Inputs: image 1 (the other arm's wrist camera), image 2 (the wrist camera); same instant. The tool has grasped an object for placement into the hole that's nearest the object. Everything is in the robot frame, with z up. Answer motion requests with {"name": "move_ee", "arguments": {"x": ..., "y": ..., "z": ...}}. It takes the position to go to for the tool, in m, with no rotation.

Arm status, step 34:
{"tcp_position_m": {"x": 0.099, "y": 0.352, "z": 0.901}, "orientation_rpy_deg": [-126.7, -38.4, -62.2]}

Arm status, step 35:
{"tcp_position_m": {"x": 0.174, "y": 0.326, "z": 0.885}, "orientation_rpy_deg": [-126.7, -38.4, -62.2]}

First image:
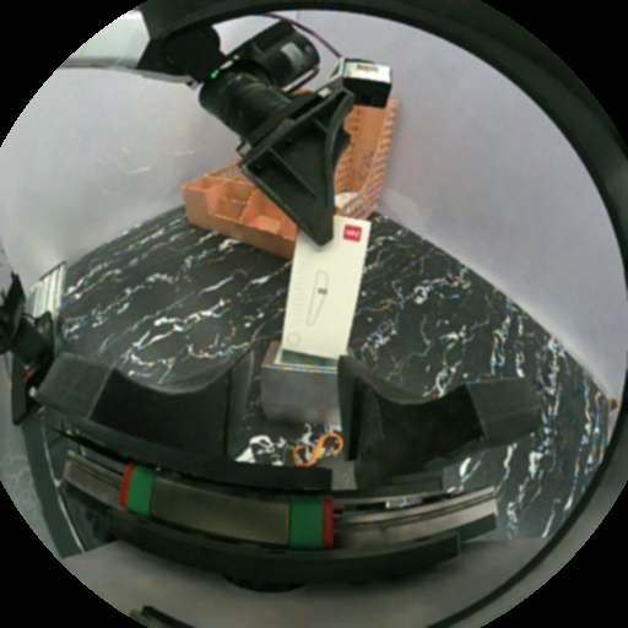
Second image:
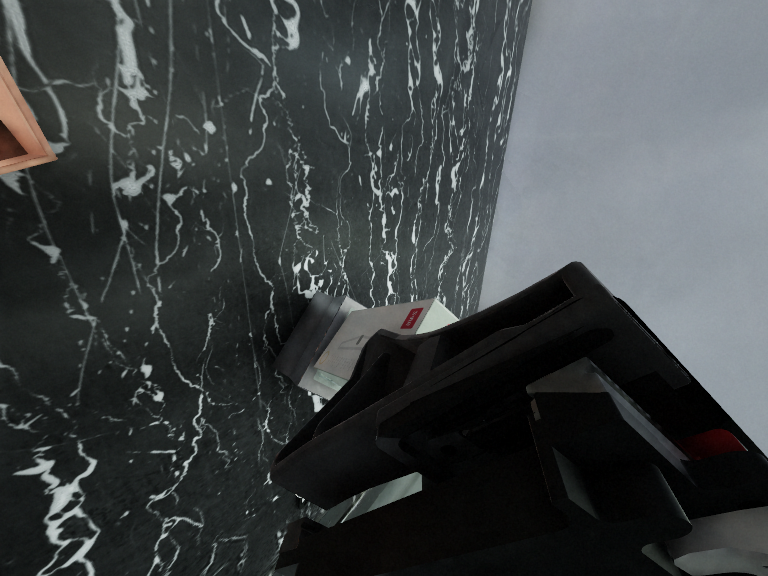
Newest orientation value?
[-126.7, -38.4, -62.2]

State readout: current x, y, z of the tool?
{"x": 0.174, "y": 0.326, "z": 0.885}

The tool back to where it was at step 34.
{"name": "move_ee", "arguments": {"x": 0.099, "y": 0.352, "z": 0.901}}
